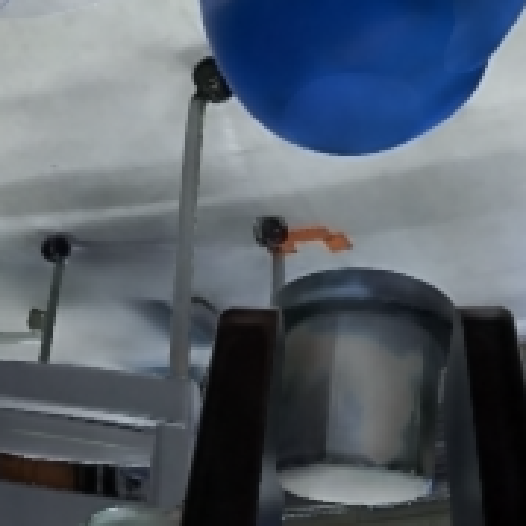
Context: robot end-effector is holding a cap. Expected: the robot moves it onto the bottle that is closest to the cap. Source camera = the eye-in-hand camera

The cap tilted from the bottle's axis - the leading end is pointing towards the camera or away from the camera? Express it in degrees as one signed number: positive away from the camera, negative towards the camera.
10
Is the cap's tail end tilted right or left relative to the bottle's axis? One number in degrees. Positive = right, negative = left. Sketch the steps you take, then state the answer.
Leading end at [363, 319]
20 mm back along its center line: [353, 457]
If it were straight, that would be at [368, 463]
The difference has a component of 14.4 px left
At about 8.14 px/mm, that's 14.4 / 8.14 = 1.8 mm
Its tail end leans asin(1.8 / 20) = 5° that way, so its leading end points right
Final answer: -5
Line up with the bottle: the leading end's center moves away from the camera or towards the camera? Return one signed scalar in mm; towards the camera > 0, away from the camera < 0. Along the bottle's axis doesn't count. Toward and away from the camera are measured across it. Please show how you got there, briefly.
Leading end at [363, 319], bottle at [355, 117]
Gap along the axis ≈ 35.5 mm
Pushed straight on, it lands at [355, 111]
Its miss has a component of 5.9 px towards the camera
Scale that way ≈ 3.68 px/mm
Offset = 5.9 / 3.68 = 1.6 mm
Final answer: -1.6
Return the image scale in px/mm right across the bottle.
6.1
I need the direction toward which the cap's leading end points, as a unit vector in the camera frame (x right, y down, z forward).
[0.09, -0.68, 0.73]
